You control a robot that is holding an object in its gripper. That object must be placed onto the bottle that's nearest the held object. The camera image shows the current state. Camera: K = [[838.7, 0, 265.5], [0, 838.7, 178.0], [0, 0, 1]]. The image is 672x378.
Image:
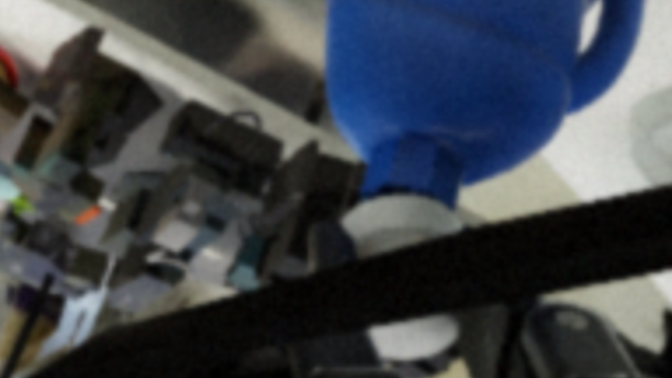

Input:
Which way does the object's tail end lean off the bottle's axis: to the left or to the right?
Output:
right
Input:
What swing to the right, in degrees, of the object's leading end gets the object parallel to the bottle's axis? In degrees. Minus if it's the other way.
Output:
+15
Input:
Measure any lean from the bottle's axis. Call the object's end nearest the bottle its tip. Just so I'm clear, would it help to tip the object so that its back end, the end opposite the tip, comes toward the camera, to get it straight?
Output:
No
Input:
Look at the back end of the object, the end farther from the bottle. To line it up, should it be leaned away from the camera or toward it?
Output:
Away
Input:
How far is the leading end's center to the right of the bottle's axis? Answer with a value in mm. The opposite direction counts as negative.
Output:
-0.4
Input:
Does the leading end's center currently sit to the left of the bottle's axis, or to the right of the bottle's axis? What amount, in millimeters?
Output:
0.4 mm left
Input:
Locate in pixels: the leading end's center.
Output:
(398, 233)
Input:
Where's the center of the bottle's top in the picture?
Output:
(406, 210)
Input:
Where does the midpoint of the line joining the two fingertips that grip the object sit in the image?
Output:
(395, 264)
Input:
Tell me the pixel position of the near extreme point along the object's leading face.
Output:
(405, 192)
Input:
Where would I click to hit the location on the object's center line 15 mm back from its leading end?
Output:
(405, 296)
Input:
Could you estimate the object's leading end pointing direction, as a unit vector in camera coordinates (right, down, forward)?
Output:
[0.03, -0.75, 0.66]
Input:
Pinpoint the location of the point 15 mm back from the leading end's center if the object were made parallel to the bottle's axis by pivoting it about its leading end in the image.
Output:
(382, 300)
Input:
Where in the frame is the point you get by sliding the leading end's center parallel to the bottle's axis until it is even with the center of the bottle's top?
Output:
(403, 215)
